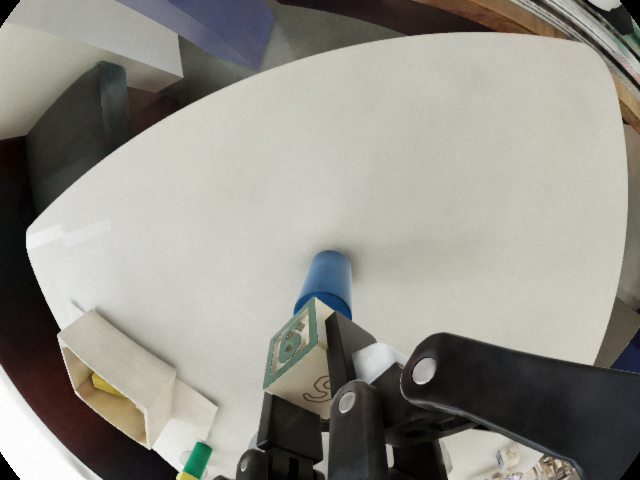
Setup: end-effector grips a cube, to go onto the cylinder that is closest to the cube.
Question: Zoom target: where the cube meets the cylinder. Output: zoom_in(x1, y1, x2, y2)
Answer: zoom_in(260, 270, 420, 430)
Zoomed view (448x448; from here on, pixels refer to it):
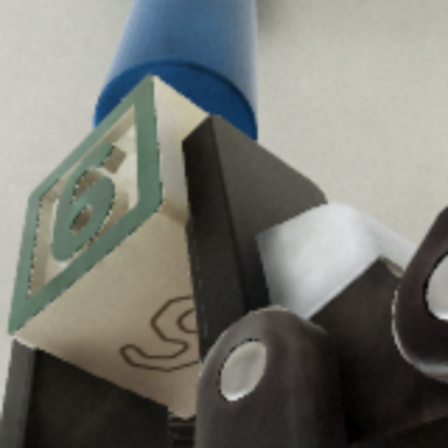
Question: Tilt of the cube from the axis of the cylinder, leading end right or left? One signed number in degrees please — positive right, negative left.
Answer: -9
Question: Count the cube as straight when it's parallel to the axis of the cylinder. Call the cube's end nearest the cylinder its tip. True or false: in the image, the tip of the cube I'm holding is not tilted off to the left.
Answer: False
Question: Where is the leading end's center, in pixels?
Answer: (162,186)
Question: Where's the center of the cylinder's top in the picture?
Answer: (173,136)
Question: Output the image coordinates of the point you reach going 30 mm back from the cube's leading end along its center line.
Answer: (176,330)
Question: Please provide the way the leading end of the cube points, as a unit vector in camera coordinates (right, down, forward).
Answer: [-0.06, -0.29, 0.95]
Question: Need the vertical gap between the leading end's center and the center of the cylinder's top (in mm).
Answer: 14 mm
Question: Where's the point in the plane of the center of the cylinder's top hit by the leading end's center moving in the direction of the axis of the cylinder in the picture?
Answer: (170,136)
